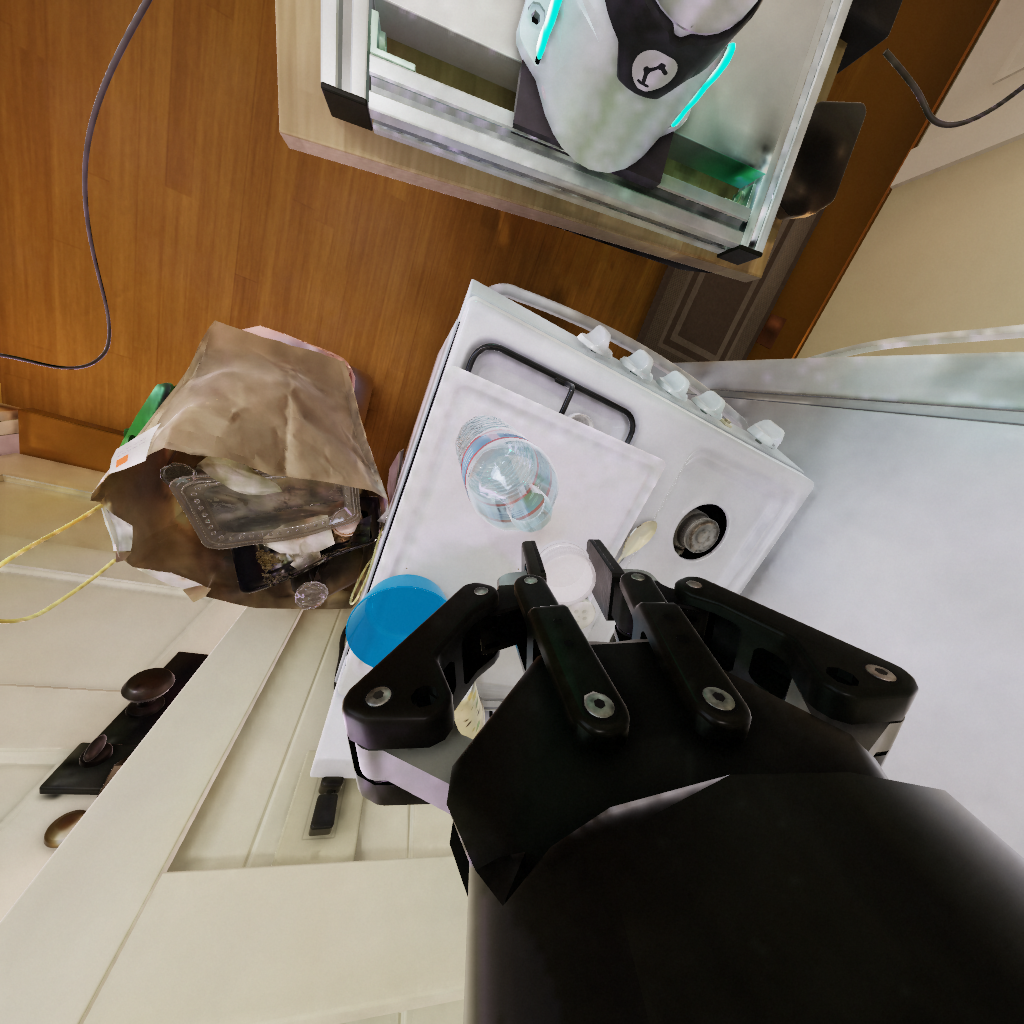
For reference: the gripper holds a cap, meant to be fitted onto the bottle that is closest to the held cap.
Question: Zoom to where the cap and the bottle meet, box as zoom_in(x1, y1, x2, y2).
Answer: zoom_in(460, 460, 620, 620)
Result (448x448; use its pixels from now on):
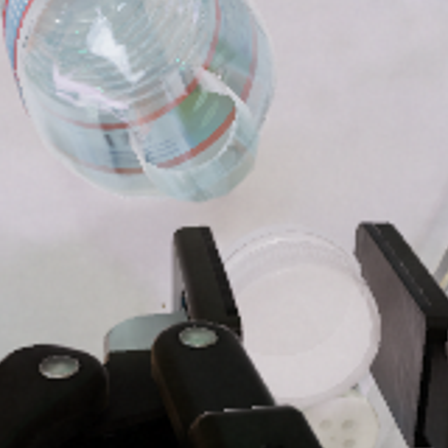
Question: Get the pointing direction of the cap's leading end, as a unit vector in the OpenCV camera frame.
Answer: [-0.05, -0.32, 0.95]
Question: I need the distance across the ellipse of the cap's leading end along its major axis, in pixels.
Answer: 162 px
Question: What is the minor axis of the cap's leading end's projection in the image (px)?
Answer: 143 px
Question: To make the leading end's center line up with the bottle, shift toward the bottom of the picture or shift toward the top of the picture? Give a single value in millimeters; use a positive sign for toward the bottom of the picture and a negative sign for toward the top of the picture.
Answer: -14.1
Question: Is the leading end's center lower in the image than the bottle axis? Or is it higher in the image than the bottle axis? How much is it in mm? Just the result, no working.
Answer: Lower, 14.1 mm
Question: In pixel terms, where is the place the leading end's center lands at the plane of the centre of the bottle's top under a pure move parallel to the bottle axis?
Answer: [224, 209]
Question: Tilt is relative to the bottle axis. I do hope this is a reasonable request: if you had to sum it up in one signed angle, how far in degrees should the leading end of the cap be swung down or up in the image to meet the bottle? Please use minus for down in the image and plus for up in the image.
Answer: +4.0°
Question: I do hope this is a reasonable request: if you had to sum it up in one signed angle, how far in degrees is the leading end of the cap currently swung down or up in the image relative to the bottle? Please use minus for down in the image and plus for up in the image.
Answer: -4.0°
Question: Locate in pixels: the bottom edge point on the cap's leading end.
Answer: [280, 367]
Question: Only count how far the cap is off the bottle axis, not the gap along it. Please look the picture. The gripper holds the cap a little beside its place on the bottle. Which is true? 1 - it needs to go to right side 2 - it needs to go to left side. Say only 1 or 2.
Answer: 2
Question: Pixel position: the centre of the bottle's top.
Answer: [202, 149]
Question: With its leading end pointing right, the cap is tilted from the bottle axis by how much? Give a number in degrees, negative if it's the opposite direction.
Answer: +9.7
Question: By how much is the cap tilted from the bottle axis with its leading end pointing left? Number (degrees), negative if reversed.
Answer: -9.7
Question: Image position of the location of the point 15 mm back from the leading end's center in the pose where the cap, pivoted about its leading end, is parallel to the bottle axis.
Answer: [315, 344]
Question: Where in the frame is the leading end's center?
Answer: [283, 296]
